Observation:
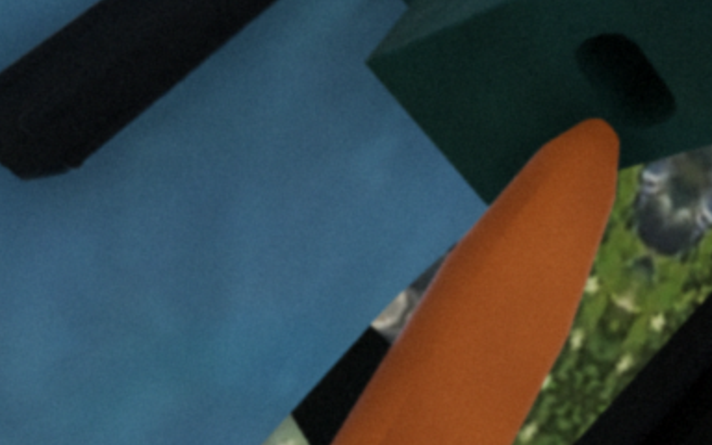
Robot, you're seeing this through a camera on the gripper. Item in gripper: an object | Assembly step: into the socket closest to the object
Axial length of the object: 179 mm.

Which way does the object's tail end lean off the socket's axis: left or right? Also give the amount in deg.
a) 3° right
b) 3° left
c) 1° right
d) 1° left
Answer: b

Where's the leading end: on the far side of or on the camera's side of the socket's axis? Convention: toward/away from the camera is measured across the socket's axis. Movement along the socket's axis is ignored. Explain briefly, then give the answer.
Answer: Leading end at x=599, y=133, socket at x=625, y=81
Gap along the axis ≈ 6.3 mm
Pushed straight in, it lands at x=613, y=104
Its miss has a component of 25.4 px away from the camera
Scale that way ≈ 5.18 px/mm
Offset = 25.4 / 5.18 = 4.9 mm
Final answer: far side

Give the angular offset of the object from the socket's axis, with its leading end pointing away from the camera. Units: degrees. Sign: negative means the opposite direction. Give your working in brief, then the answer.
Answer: If it were straight, the object would be seen about 47° from end-on
It's seen about 51° from end-on
Its tail end leans 51 - 47 = 4° away from the camera, so its leading end points towards the camera
Final answer: -4
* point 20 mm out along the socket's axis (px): x=577, y=183
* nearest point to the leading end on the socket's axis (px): x=611, y=111
